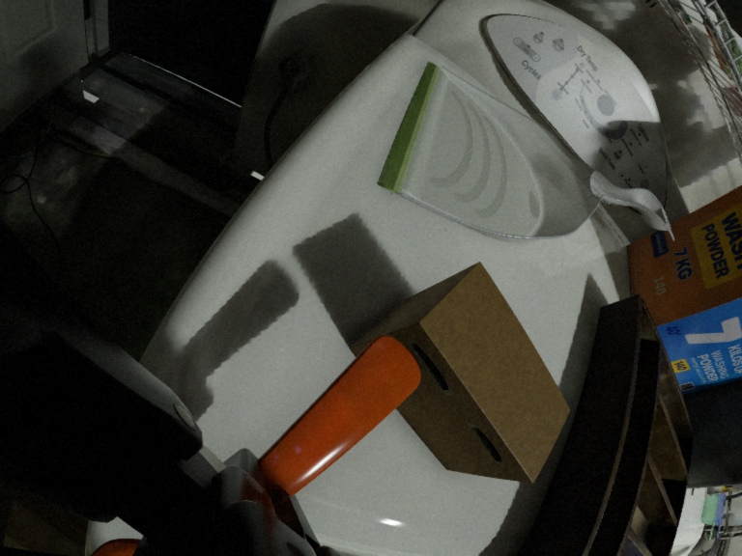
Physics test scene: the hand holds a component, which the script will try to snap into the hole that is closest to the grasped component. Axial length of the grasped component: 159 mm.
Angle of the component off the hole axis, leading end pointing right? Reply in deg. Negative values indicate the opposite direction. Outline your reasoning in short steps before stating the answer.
Leading end at (408,352)
50 mm back along its center line: (298,455)
If it were straight, that would be at (298,454)
The difference has a component of 0.1 px right
At about 3.37 px/mm, that's 0.1 / 3.37 = 0.0 mm
Its back end leans asin(0.0 / 50) = 0° that way
=> 0
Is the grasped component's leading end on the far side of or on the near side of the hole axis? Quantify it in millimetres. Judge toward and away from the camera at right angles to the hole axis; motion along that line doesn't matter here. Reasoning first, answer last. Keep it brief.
Leading end at (408,352), hole at (431,367)
Gap along the axis ≈ 8.2 mm
Pushed straight in, it lands at (422,337)
Its miss has a component of 15.3 px to the near side
Scale that way ≈ 1.46 px/mm
Offset = 15.3 / 1.46 = 10.5 mm
=> Near side, 10.5 mm
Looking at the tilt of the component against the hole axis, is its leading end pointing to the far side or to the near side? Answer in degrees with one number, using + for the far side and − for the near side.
-8
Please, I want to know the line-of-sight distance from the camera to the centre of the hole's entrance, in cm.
13.0 cm
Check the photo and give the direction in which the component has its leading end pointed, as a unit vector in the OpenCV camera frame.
[0.69, -0.57, 0.45]
